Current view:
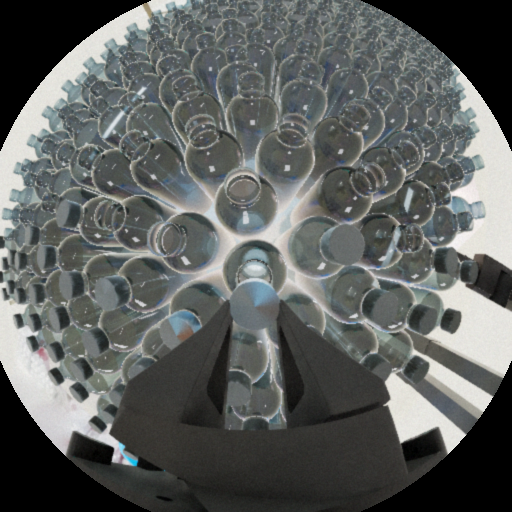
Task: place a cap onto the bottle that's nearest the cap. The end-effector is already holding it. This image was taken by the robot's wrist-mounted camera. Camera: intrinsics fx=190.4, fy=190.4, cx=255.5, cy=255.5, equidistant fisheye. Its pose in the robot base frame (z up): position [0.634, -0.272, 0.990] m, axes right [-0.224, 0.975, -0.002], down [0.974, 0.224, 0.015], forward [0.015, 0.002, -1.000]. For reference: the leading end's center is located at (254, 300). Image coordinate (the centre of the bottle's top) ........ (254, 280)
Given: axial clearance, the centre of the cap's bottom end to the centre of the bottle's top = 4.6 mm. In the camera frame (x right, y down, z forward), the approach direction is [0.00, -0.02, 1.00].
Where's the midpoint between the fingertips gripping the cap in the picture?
(254, 307)
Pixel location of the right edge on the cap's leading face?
(276, 299)
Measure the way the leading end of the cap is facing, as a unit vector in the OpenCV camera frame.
[-0.01, 0.01, 1.00]
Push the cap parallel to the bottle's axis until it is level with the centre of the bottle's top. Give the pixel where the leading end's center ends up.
(254, 298)
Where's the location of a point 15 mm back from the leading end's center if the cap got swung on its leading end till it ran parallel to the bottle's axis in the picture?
(254, 306)
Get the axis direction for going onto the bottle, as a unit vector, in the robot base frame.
[0.00, 0.00, -1.00]
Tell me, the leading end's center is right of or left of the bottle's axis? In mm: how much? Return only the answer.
Right, 0.2 mm
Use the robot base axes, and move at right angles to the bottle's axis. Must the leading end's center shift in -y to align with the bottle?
Yes
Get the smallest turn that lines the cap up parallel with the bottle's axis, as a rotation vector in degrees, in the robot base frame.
[0, 2, 0]
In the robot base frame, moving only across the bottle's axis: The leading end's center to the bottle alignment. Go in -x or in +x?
-x
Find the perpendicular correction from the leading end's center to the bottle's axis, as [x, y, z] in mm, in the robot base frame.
[-11.3, -2.8, 0.0]
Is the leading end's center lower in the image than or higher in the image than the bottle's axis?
Lower
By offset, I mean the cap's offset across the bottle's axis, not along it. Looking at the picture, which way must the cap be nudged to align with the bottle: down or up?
Up
